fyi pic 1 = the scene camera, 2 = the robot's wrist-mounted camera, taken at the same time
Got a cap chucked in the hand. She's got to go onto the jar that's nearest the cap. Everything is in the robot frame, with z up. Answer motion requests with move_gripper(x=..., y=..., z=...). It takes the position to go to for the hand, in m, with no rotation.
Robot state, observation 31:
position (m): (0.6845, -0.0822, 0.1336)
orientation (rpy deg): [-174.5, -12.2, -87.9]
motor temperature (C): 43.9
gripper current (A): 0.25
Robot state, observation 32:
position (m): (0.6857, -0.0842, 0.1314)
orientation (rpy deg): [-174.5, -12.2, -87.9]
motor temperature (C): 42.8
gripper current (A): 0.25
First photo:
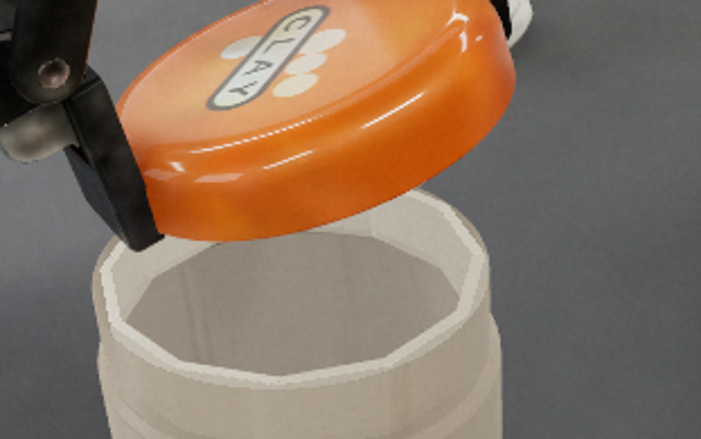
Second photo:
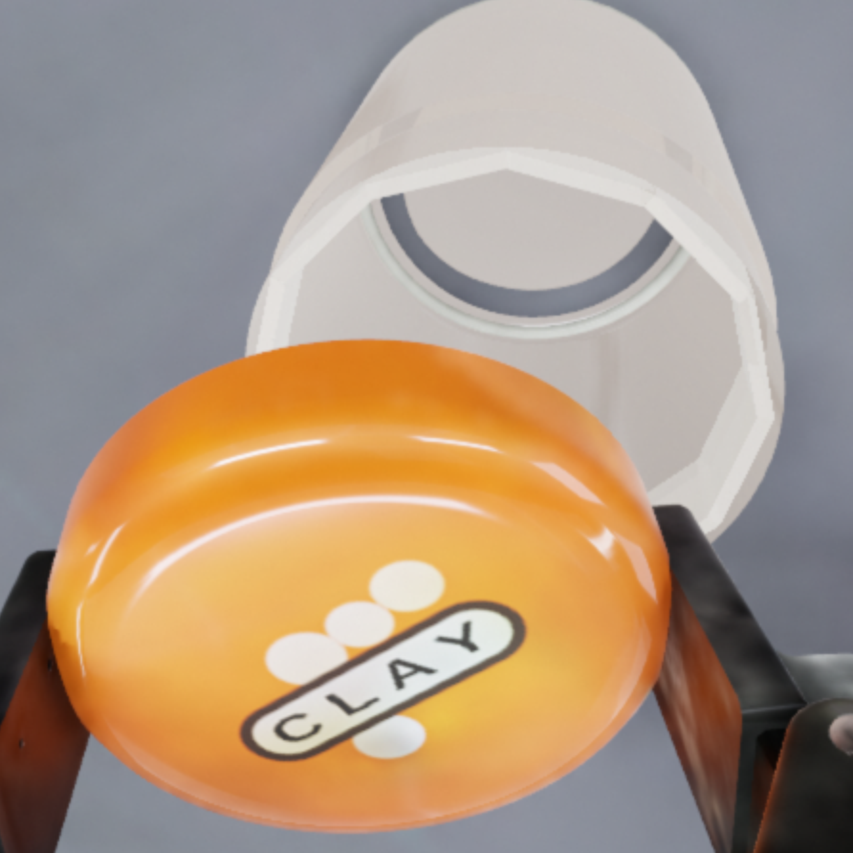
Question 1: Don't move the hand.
move_gripper(x=0.6857, y=-0.0842, z=0.1314)
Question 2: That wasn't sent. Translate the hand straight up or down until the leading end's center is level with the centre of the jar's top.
move_gripper(x=0.6857, y=-0.0842, z=0.1173)
